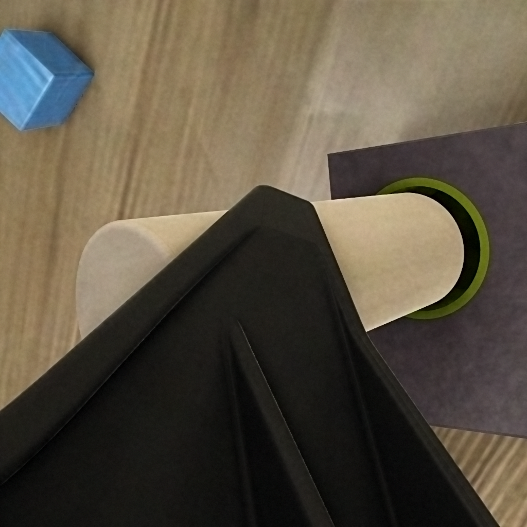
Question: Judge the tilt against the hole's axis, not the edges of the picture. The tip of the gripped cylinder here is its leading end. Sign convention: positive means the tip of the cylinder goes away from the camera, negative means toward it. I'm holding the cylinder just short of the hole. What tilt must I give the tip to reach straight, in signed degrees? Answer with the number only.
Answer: 6
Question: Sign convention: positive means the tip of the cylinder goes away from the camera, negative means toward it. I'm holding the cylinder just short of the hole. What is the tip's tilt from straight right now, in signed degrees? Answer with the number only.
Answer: -6
